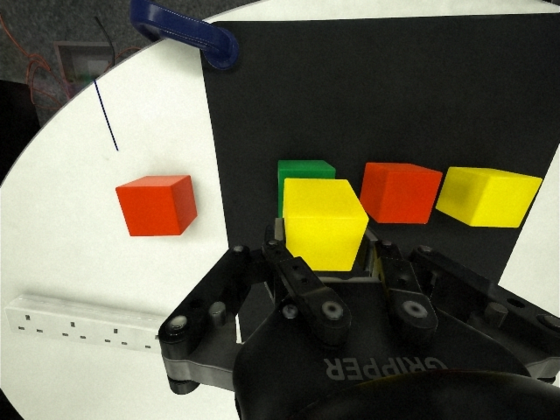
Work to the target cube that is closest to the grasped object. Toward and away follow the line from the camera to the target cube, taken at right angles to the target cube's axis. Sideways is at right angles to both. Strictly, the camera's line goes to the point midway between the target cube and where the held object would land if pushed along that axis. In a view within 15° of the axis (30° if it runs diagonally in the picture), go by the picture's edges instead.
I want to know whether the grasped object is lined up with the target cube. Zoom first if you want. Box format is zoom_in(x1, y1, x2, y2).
zoom_in(240, 120, 380, 260)
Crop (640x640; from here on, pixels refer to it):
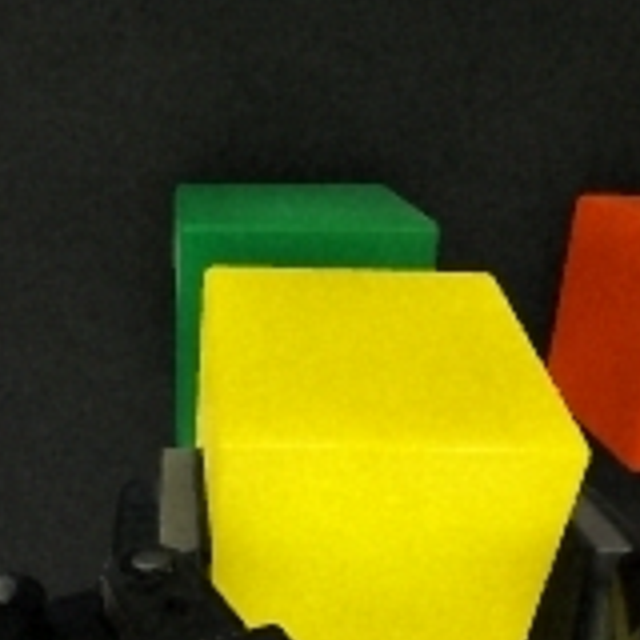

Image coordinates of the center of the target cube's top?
(304,349)

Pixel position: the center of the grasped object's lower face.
(332,386)

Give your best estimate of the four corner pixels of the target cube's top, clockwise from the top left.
(177,222), (442,222), (418,463), (177,465)

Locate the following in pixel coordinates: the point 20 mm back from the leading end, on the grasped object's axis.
(348,453)

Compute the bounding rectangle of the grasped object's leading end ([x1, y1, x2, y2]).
[194, 262, 494, 490]

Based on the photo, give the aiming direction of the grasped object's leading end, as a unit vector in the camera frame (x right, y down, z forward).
[-0.01, -0.59, 0.81]

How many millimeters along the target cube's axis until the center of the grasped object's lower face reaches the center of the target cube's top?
13.6 mm

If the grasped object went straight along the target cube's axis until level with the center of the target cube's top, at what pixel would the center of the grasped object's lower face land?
(321,362)

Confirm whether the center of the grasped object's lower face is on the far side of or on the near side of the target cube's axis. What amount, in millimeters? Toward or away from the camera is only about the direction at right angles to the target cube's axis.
4.0 mm to the far side

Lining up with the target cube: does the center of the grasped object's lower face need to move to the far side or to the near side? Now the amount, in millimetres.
4.0 mm to the near side

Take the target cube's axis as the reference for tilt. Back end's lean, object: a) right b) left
b

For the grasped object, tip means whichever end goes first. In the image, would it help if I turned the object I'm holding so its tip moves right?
No

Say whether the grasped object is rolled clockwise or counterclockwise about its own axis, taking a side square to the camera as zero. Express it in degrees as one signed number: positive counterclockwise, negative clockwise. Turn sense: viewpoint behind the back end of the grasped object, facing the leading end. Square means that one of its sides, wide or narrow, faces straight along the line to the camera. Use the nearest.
-18

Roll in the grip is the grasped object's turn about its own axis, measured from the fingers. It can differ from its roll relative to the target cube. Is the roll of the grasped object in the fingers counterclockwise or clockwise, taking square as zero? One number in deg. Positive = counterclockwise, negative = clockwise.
-1

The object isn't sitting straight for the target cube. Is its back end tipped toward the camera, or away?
Away

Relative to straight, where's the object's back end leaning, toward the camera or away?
It's leaning away from the camera.
